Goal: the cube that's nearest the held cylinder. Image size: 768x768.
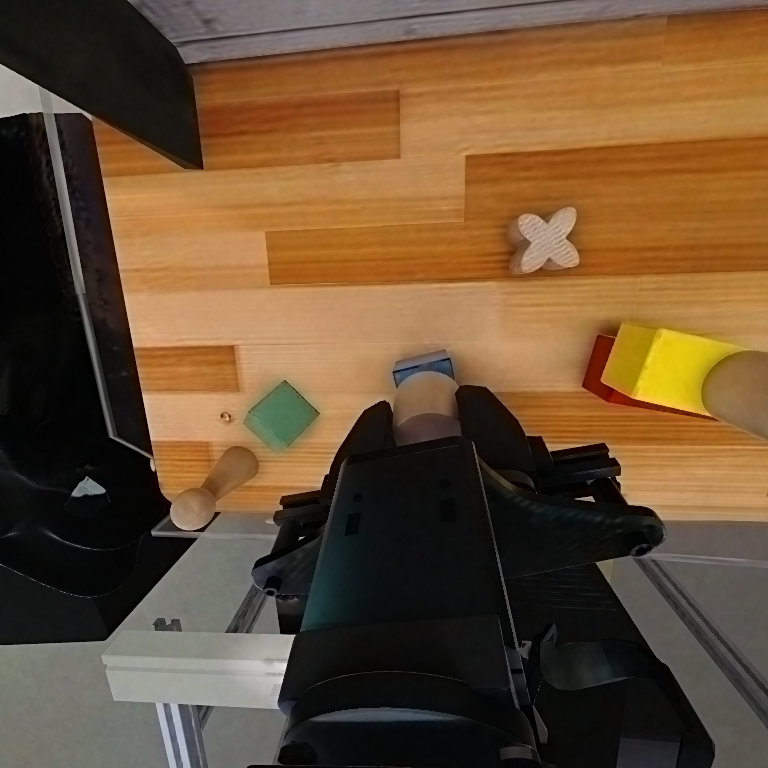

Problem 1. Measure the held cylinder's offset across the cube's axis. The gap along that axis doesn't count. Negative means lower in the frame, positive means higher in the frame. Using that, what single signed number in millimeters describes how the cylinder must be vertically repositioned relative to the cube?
-3.6 mm

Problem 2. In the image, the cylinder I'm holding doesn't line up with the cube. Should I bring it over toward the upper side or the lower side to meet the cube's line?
lower

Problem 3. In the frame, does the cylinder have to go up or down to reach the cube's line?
It has to go down in the frame.

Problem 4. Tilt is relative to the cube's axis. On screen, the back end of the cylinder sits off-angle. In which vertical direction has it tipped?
Down

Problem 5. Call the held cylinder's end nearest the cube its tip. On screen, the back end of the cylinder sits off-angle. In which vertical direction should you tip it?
Up

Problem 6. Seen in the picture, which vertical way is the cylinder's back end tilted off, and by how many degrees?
Down, 16°
